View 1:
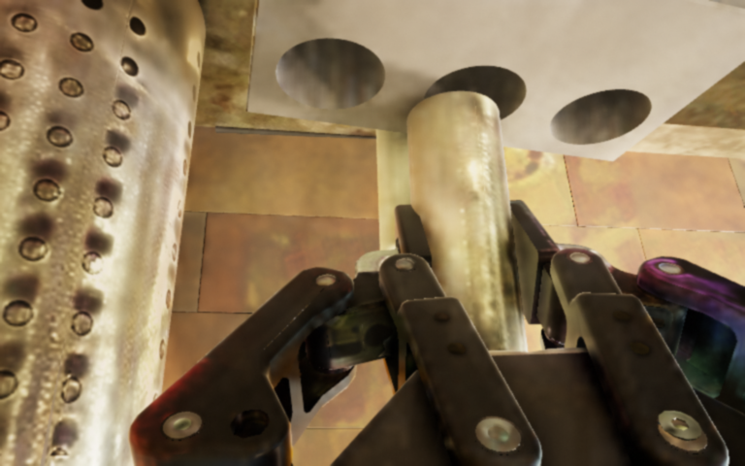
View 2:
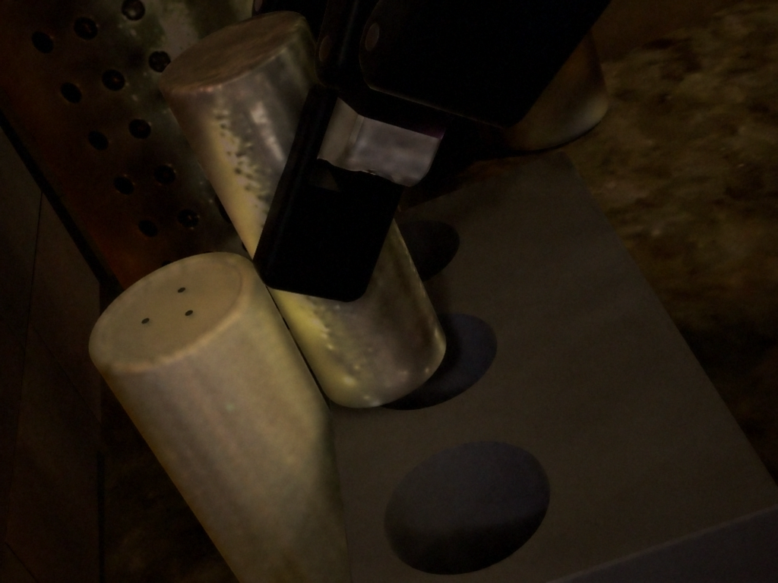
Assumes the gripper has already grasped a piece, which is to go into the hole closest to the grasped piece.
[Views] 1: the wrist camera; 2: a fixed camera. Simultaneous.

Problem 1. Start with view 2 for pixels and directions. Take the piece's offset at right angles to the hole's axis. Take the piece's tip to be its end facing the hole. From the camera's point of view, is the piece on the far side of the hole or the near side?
The far side
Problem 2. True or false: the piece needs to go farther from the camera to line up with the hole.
False
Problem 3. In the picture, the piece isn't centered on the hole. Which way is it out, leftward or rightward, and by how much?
Leftward, 9.0 mm
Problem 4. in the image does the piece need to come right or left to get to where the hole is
right
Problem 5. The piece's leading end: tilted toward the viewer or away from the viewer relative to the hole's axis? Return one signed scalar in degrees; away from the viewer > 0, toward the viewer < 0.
0
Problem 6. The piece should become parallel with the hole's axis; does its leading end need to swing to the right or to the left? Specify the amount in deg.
1 degree left
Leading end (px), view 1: x=452, y=117
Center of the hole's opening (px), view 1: x=474, y=99
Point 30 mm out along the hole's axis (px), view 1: x=483, y=184
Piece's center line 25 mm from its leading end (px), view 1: x=458, y=186
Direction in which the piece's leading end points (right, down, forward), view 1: [-0.02, -0.93, 0.37]
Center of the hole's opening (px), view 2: x=427, y=359
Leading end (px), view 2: x=384, y=362
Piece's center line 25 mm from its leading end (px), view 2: x=341, y=275
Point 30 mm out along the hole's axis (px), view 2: x=381, y=250
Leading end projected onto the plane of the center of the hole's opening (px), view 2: x=385, y=365
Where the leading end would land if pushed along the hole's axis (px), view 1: x=452, y=115
